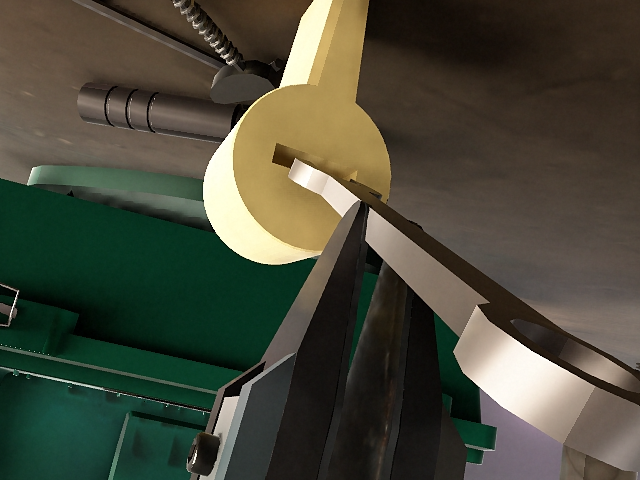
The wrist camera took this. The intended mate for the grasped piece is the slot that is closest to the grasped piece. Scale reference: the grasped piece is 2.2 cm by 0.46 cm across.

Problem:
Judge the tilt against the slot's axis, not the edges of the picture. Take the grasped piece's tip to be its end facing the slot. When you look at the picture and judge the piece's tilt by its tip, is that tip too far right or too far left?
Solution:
The tip is too far right.
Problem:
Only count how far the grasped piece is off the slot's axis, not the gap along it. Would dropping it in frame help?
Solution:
No
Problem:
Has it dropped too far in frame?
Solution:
Yes
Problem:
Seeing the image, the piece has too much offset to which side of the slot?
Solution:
The right
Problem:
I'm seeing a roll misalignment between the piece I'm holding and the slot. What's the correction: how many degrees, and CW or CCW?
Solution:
4.6° CCW
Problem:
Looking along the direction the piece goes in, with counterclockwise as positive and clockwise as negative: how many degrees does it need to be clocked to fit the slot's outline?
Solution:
4.6°
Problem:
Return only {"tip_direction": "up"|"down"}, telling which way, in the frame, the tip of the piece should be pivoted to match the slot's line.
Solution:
{"tip_direction": "down"}
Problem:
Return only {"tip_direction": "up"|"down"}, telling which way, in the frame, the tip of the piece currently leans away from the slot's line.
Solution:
{"tip_direction": "up"}
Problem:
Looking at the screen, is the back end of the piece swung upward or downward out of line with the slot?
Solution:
downward
